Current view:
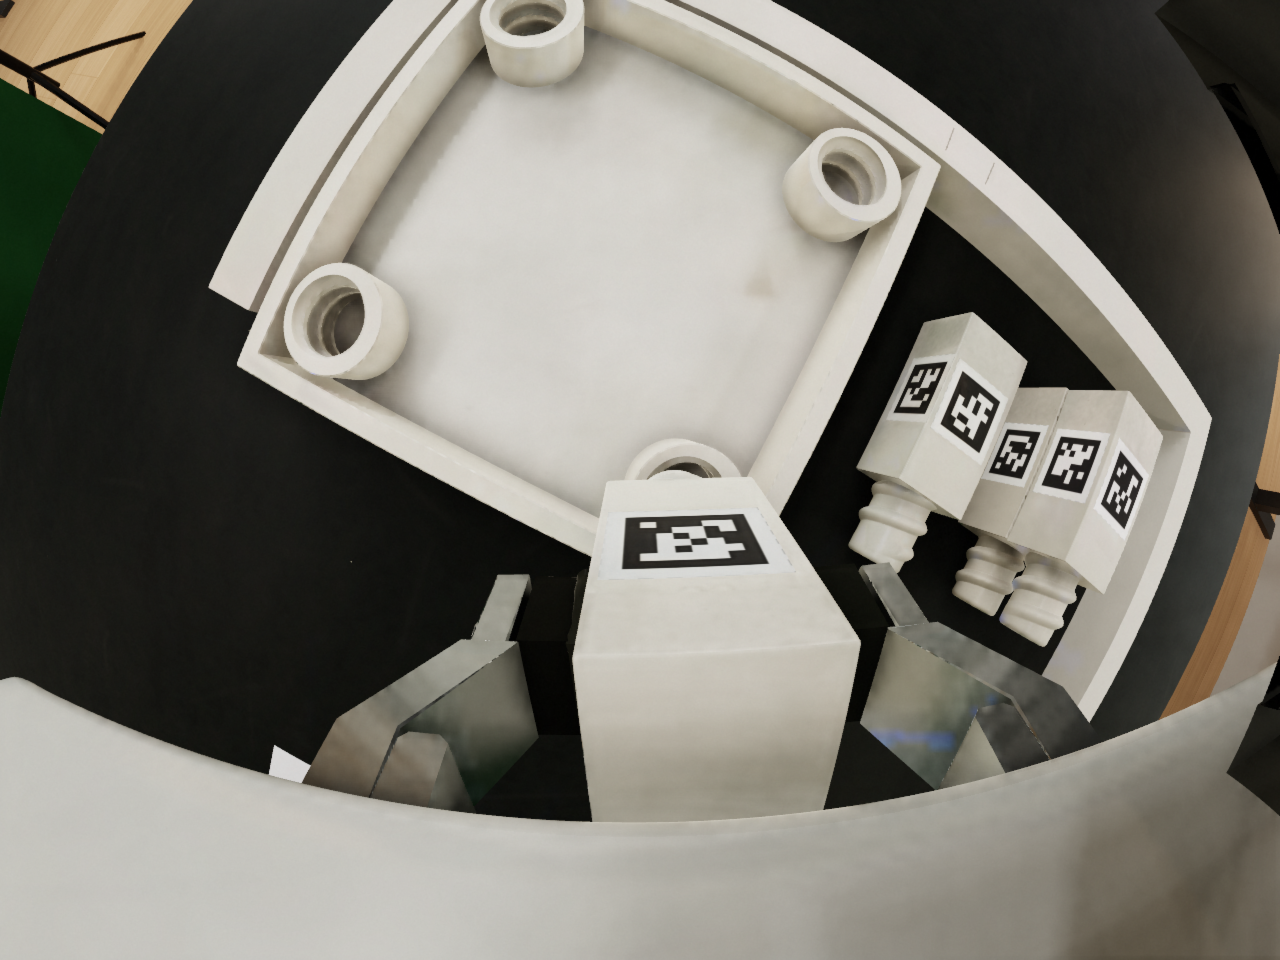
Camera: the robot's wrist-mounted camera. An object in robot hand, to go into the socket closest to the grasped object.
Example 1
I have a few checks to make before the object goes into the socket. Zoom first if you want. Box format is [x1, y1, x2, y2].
[550, 420, 880, 750]
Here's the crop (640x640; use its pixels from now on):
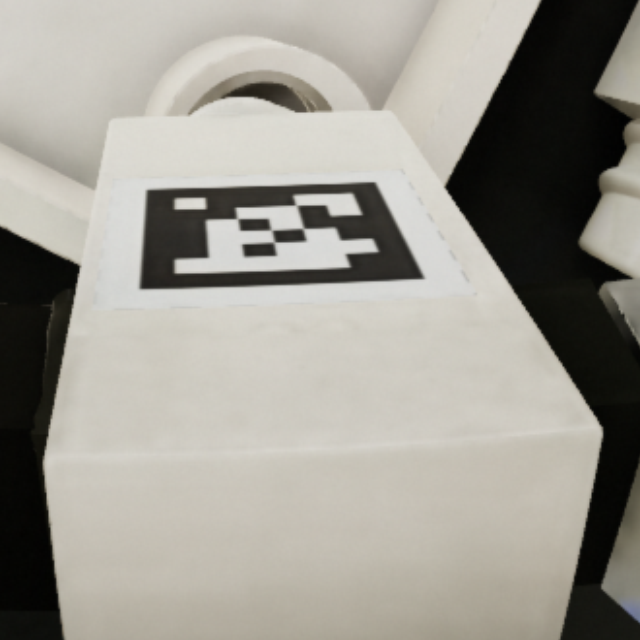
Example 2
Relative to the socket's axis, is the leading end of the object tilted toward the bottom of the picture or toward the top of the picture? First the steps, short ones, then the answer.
Leading end at (239, 167)
50 mm back along its center line: (272, 353)
If it were straight, that would be at (329, 270)
The difference has a component of 84.5 px toward the bottom of the picture
At about 10.87 px/mm, that's 84.5 / 10.87 = 7.8 mm
Its rear end leans asin(7.8 / 50) = 9° that way, so its leading end points toward the top of the picture
Answer: Up
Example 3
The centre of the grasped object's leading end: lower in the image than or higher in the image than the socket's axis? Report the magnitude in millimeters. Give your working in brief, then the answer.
Leading end at (239, 167), socket at (263, 155)
Gap along the axis ≈ 7.1 mm
Pushed straight in, it lands at (231, 158)
Its miss has a component of 2.5 px toward the bottom of the picture
Scale that way ≈ 7.14 px/mm
Offset = 2.5 / 7.14 = 0.4 mm
Answer: Lower, 0.4 mm
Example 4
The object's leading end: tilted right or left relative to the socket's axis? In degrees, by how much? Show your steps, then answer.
Leading end at (239, 167)
50 mm back along its center line: (272, 353)
If it were straight, that would be at (329, 270)
The difference has a component of 52.8 px left
At about 11.21 px/mm, that's 52.8 / 11.21 = 4.7 mm
Its rear end leans asin(4.7 / 50) = 5° that way, so its leading end points right
Answer: Right, 5°
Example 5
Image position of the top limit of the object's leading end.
(241, 94)
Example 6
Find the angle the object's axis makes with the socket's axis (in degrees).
10°
